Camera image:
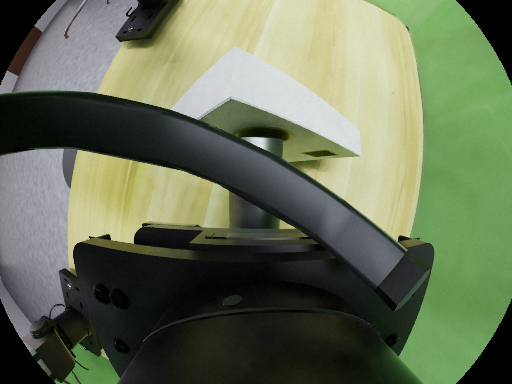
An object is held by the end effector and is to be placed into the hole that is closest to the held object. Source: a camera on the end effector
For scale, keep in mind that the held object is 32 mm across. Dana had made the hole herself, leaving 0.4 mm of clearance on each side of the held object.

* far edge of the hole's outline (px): [263, 142]
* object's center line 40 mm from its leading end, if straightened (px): [254, 207]
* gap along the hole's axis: 3 mm
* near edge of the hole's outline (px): [264, 128]
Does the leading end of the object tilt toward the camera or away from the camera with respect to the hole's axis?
toward
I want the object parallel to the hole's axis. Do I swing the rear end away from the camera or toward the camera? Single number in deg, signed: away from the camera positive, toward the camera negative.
-8
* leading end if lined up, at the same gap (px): [263, 141]
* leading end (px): [256, 139]
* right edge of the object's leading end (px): [283, 140]
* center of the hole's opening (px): [263, 136]
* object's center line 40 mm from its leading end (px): [254, 205]
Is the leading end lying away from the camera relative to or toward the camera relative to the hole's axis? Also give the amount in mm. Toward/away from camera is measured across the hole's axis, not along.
Unclear from this view: probably between 5 mm toward and 5 mm away. A closer look or another angle would help.
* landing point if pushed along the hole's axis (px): [256, 134]
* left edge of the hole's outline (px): [236, 135]
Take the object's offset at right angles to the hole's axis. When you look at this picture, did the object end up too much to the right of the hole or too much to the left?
left
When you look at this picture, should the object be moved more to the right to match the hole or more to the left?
right
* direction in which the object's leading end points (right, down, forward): [0.03, -0.99, -0.15]
